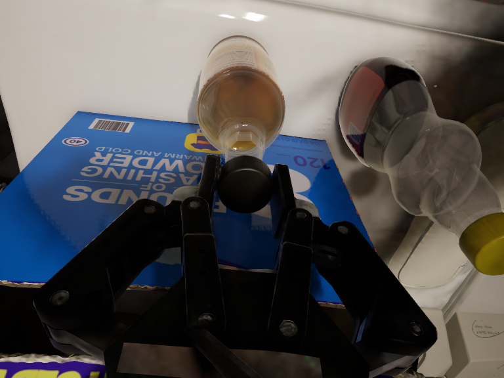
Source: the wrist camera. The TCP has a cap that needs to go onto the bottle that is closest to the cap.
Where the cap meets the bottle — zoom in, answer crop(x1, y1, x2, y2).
crop(200, 120, 300, 220)
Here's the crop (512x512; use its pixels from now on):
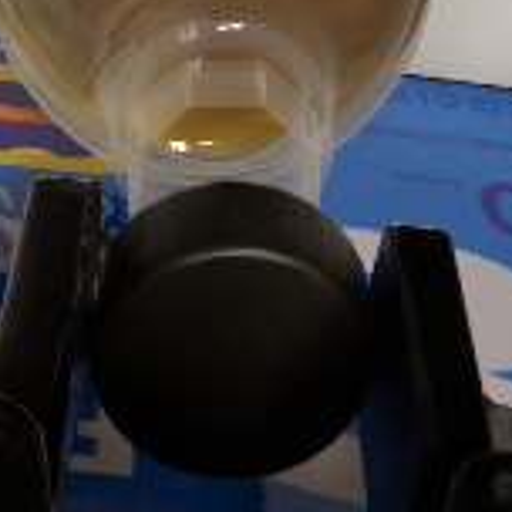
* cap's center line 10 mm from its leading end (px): (232, 353)
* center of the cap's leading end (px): (230, 305)
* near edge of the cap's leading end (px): (223, 178)
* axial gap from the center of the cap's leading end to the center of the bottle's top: 26 mm

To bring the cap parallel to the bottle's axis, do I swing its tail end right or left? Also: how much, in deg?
0°
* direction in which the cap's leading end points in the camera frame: [-0.04, -0.52, 0.85]
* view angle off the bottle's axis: 29°

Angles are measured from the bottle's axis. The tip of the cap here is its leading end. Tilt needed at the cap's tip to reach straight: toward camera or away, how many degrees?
Toward, 4°

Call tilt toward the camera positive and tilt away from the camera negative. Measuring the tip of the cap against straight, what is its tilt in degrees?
-4°
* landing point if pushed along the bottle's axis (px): (223, 183)

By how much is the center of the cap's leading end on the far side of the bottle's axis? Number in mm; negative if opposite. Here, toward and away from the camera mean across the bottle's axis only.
0
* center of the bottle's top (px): (225, 183)
